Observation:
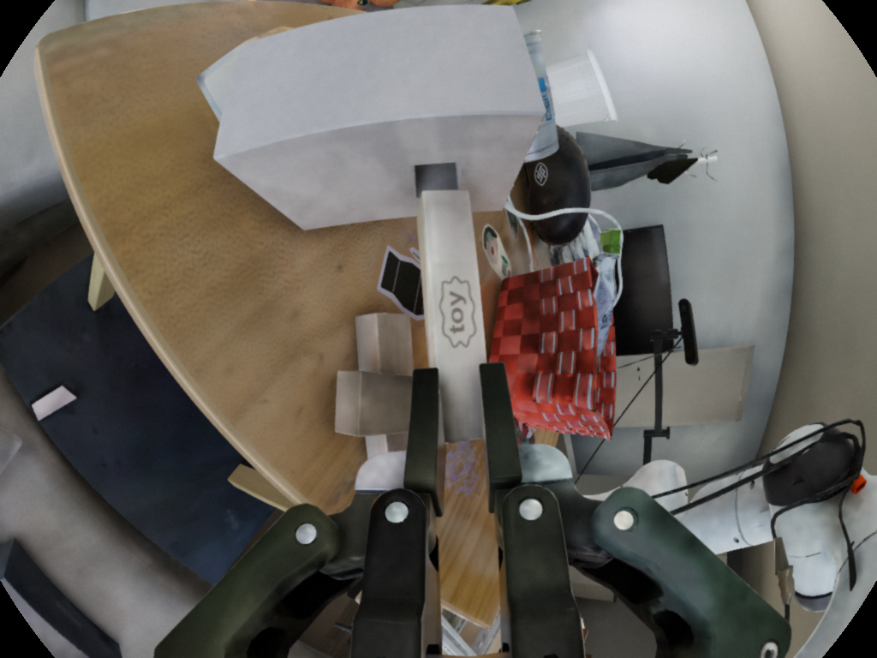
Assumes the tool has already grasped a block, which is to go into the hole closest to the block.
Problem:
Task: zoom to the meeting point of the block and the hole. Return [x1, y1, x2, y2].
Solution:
[220, 70, 610, 460]
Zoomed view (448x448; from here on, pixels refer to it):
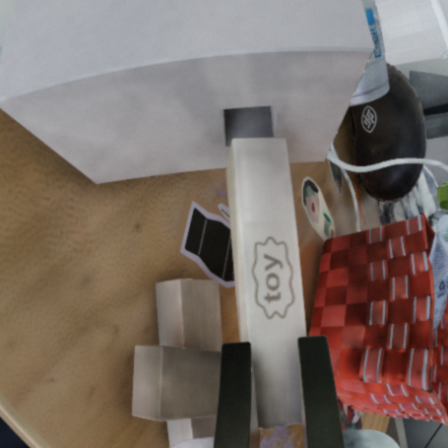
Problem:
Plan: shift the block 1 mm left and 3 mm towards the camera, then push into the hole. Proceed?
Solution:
Not yet. Twist the block 8° counterclockwise, as seen from its tail end. Then make that move, and push it straight in.
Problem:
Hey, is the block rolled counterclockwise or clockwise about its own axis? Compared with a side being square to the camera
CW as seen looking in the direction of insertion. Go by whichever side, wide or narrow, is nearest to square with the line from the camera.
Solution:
Clockwise
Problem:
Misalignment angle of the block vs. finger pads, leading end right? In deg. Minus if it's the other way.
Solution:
-1
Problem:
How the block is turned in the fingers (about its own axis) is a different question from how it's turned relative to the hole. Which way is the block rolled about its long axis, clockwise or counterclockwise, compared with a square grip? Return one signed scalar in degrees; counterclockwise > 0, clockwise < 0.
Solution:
-11
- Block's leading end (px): (253, 154)
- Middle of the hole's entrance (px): (249, 127)
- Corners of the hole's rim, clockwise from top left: (218, 109), (277, 105), (274, 143), (226, 146)
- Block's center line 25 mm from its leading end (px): (261, 237)
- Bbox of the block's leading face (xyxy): [225, 136, 286, 169]
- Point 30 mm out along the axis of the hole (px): (257, 227)
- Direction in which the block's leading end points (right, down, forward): [-0.09, -1.00, 0.03]
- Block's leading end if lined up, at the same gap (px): (251, 150)
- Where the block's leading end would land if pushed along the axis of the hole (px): (251, 132)
